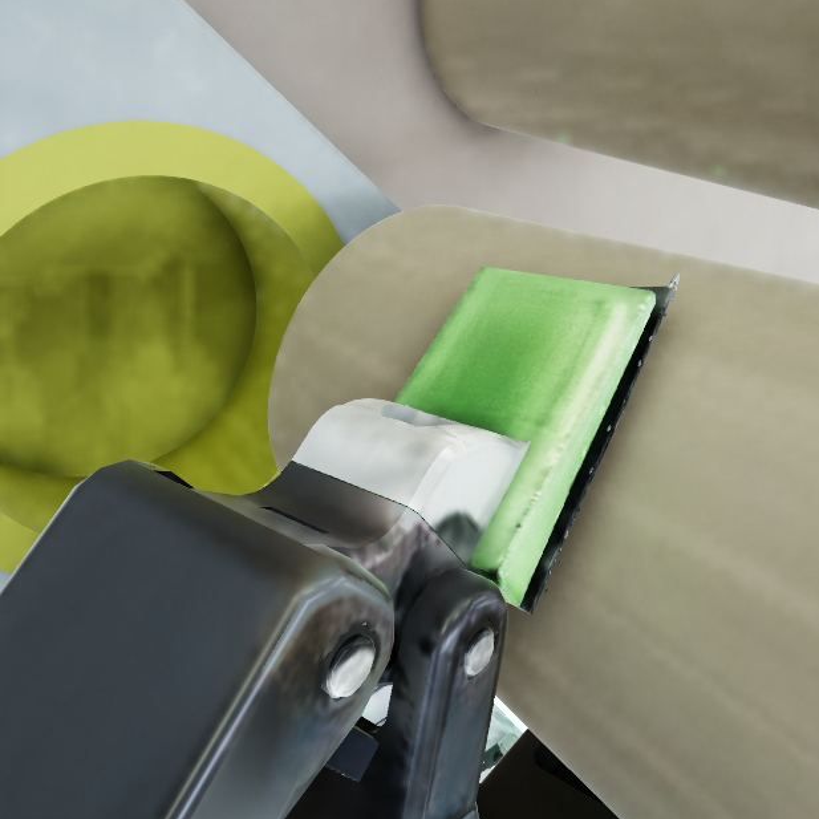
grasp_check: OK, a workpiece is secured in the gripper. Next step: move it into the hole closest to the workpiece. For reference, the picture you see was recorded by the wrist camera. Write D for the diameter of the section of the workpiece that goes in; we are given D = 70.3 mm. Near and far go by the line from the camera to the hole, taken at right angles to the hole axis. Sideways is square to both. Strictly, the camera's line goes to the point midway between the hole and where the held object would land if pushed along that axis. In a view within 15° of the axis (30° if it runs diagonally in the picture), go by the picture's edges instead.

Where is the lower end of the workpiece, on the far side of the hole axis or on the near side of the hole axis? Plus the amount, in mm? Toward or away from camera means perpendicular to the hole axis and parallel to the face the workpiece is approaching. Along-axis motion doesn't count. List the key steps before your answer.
Leading end at [406, 370], hole at [160, 373]
Gap along the axis ≈ 18.7 mm
Pushed straight in, it lands at [355, 342]
Its miss has a component of 142.5 px to the far side
Scale that way ≈ 4.31 px/mm
Offset = 142.5 / 4.31 = 33.1 mm
So: 33.1 mm to the far side

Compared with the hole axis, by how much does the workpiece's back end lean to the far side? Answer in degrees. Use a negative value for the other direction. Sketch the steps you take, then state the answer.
If it were straight, the workpiece would be seen about 42° from end-on
It's seen about 48° from end-on
Its back end leans 48 - 42 = 6° to the far side, so its leading end points to the near side
So: 6
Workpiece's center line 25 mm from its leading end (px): [498, 419]
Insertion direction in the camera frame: [-0.60, -0.34, 0.72]
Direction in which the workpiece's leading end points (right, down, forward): [-0.67, -0.37, 0.64]
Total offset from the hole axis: 42.3 mm
